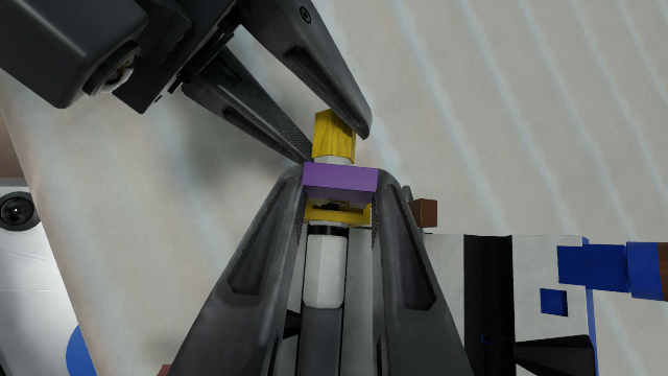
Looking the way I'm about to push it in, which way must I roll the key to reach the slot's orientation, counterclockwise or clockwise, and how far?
Counterclockwise, 2.2°.

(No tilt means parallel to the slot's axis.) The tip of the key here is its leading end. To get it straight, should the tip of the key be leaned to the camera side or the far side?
Lean it 14.5° to the camera side.

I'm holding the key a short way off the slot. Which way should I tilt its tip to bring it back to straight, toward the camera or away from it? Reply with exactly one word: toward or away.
toward

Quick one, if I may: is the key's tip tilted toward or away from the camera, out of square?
Away

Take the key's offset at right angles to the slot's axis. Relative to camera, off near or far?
Near

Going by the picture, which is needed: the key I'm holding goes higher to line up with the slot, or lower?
lower

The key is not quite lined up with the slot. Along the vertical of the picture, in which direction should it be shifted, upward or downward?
Downward

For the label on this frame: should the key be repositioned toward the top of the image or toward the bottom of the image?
Bottom

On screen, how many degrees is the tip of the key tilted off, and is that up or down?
10.2°, down

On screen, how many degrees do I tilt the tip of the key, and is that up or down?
10.2°, up

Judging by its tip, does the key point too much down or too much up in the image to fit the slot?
down
